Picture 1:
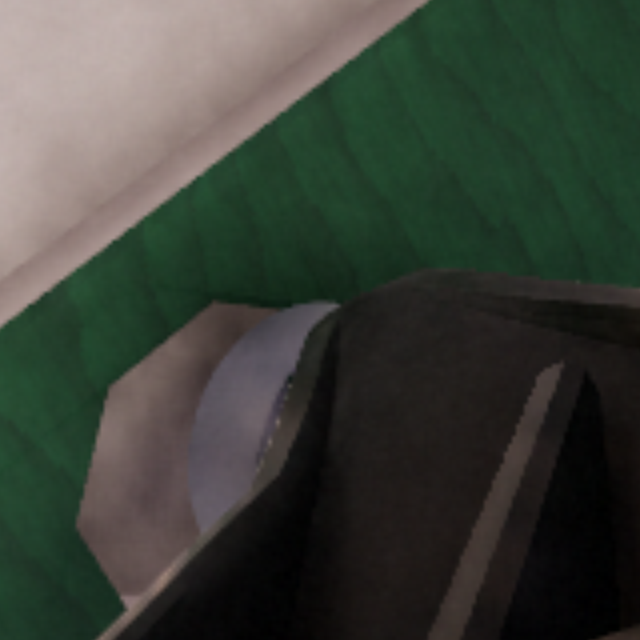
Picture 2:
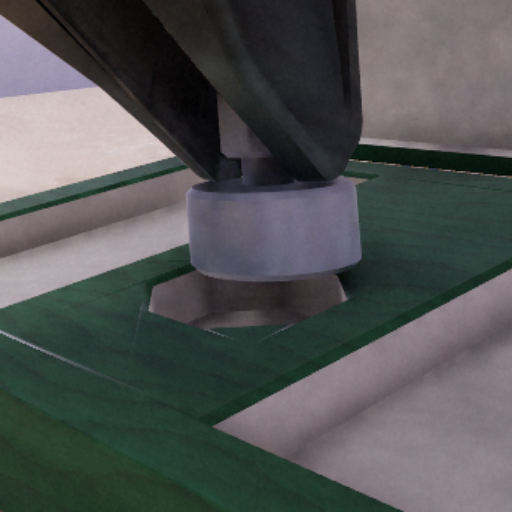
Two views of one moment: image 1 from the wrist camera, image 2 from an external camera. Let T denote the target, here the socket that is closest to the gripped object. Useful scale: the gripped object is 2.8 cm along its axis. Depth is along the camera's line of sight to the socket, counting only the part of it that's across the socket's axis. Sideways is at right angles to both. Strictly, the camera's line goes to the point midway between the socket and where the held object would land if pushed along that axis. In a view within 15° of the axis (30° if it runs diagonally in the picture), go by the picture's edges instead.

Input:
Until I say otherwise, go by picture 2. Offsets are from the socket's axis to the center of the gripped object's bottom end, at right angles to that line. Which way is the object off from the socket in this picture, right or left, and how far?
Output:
Right, 5 mm

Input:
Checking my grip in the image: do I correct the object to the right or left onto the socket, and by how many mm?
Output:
Left, 5 mm

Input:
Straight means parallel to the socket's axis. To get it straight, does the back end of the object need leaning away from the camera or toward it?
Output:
Toward the camera

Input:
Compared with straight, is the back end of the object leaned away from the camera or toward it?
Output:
Away from the camera

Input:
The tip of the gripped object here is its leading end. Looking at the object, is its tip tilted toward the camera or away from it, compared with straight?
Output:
toward

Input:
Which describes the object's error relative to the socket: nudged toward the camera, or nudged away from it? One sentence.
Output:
It's nudged away from the camera.

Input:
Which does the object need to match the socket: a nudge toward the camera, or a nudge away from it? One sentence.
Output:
It needs a nudge toward the camera.
